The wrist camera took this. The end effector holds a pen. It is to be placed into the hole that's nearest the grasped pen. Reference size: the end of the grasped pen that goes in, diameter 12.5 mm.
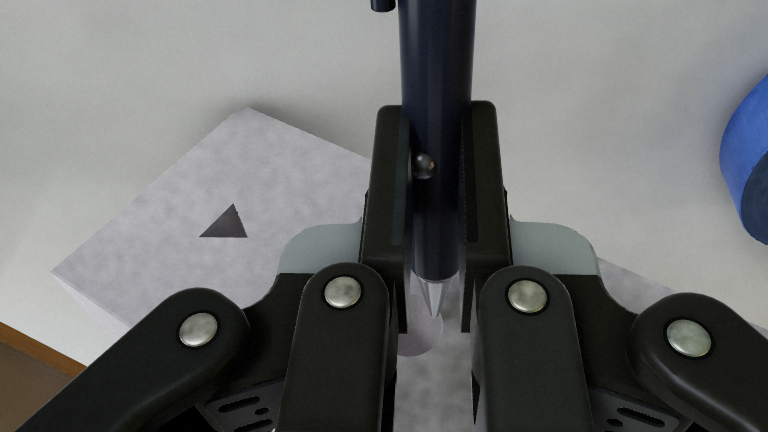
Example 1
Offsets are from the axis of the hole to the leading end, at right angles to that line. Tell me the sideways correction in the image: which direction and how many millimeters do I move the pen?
Left, 6.8 mm

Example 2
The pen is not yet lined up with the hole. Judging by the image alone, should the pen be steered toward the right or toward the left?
Toward the left

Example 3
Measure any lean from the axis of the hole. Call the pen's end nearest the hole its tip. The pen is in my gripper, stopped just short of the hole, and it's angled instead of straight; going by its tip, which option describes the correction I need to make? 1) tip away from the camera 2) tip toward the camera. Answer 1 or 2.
1

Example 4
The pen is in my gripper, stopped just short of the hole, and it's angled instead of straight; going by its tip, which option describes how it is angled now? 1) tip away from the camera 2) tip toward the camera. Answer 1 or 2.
2
